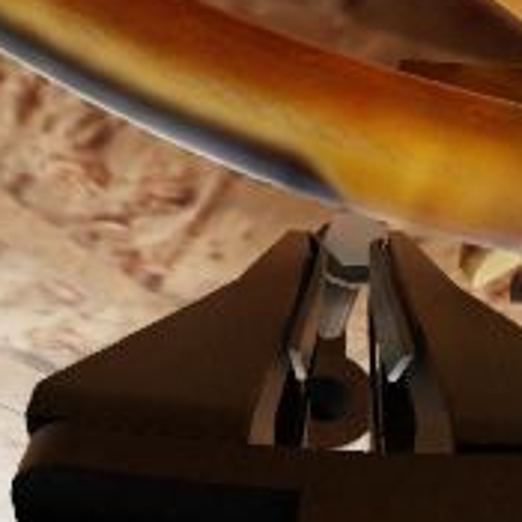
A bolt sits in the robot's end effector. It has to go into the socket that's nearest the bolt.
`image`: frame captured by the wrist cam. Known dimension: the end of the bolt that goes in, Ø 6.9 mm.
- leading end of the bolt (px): (326,324)
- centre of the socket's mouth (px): (324,398)
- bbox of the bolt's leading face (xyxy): [307, 308, 344, 340]
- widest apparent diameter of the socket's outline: 49 px
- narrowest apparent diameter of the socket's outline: 43 px
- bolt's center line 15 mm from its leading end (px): (343,275)
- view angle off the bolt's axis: 35 degrees
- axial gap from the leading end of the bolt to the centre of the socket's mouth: 3.3 mm
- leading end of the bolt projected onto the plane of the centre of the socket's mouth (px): (323,332)
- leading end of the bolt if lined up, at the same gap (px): (326,391)

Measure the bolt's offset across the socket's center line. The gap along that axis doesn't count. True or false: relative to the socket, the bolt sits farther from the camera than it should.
True

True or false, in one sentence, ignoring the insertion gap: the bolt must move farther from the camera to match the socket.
False, it must not move farther from the camera.

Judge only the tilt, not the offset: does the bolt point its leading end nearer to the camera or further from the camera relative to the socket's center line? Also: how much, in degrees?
8 degrees nearer

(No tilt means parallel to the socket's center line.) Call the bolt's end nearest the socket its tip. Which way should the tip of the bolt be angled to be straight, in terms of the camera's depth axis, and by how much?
Away from the camera, 8°

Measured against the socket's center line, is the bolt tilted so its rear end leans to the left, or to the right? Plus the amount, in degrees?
0 degrees
